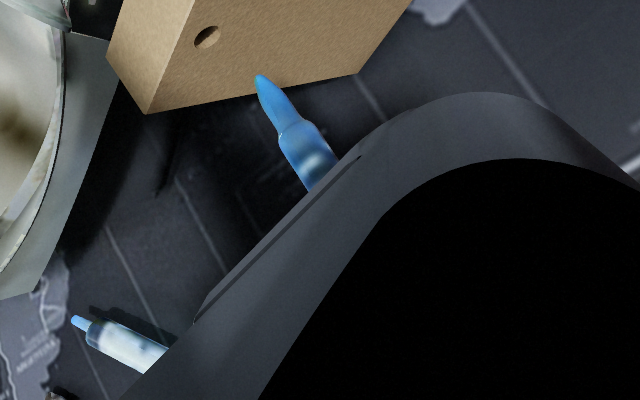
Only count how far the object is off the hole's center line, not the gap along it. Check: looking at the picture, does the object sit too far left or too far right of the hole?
Too far right
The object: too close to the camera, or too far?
Too far
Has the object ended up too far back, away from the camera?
Yes
